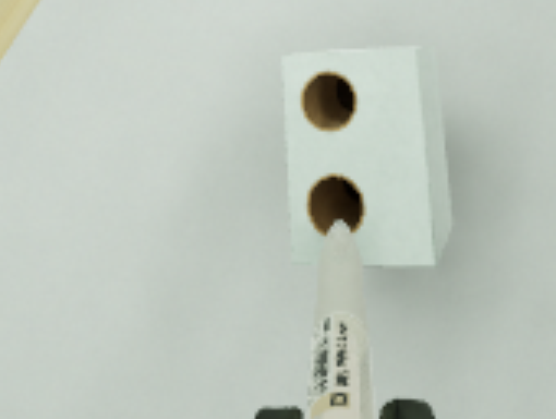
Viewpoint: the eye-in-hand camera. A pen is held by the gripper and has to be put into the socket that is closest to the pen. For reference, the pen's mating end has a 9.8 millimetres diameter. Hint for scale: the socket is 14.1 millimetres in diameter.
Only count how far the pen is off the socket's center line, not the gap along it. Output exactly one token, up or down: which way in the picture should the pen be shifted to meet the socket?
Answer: up

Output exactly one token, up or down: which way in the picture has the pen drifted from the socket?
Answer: down

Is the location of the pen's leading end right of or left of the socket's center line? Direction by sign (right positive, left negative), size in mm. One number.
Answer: 1.8

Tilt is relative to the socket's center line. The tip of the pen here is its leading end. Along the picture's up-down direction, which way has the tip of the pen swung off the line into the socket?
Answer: Upward

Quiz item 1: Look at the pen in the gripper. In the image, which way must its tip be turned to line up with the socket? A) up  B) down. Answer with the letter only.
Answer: B

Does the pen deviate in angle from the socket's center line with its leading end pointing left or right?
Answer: left

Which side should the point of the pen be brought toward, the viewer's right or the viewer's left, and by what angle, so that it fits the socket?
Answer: The viewer's right, 13°

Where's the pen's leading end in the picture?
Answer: (340, 227)

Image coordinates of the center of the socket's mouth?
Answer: (335, 206)

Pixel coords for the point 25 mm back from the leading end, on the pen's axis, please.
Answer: (340, 269)

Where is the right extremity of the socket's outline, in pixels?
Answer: (362, 207)

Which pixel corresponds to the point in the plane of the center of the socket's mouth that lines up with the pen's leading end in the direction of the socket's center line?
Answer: (342, 224)
